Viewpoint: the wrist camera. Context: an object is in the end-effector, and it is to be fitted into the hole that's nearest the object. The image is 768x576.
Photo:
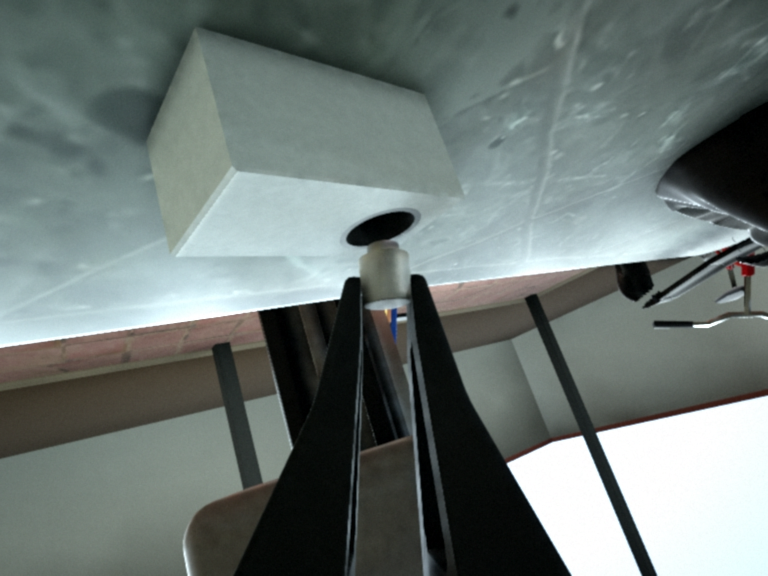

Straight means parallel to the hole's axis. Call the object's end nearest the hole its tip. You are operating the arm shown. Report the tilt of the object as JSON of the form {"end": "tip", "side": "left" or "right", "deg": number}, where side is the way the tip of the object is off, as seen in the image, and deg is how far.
{"end": "tip", "side": "right", "deg": 11}
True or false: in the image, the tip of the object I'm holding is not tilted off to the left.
True
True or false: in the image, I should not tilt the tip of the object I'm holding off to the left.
False
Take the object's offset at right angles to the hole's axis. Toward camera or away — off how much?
6 mm away from the camera.
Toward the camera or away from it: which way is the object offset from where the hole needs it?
Away
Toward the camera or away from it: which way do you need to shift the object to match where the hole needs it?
Toward
